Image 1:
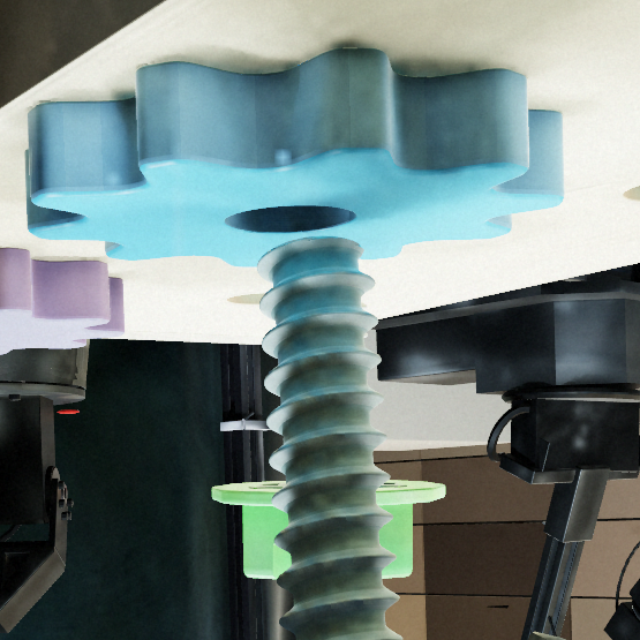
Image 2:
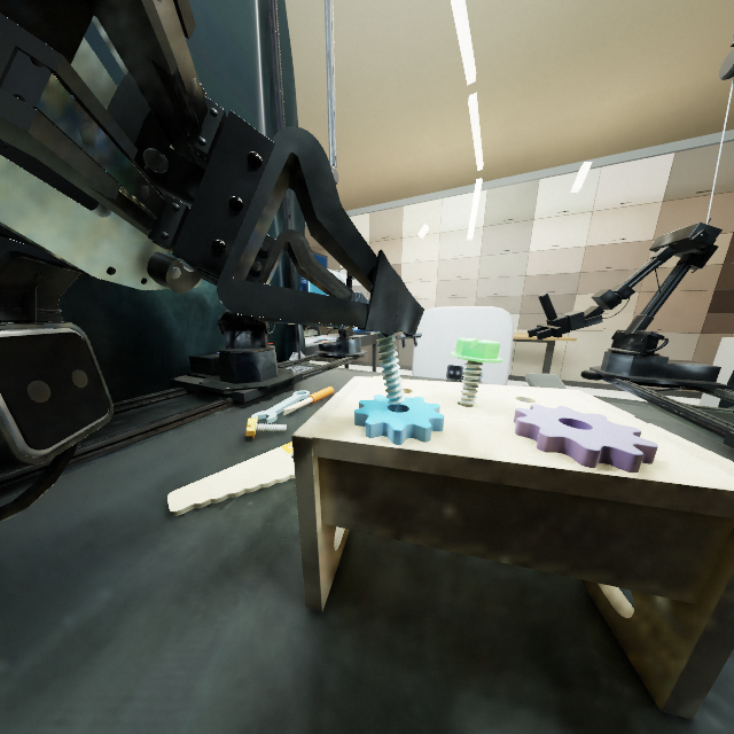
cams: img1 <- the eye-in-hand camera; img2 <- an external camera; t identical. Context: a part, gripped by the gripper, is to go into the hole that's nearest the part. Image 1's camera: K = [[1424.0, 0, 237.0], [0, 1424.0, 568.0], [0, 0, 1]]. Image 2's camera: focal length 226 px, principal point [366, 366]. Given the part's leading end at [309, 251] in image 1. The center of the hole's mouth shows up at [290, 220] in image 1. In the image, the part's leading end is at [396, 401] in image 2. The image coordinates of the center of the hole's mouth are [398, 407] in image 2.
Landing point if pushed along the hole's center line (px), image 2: [396, 406]
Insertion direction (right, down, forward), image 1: [-0.03, -1.00, -0.04]
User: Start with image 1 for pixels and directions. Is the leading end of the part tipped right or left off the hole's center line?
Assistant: Left
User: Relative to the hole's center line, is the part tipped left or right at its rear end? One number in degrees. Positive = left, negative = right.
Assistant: -1.9
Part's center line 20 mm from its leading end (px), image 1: [322, 443]
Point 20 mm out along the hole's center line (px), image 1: [296, 418]
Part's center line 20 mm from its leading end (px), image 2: [391, 371]
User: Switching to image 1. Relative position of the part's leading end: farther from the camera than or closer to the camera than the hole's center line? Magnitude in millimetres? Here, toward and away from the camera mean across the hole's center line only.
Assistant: 0 mm
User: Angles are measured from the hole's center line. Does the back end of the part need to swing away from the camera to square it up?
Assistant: Yes
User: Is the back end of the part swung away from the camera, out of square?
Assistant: No
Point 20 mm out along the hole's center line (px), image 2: [399, 376]
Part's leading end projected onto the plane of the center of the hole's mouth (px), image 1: [308, 218]
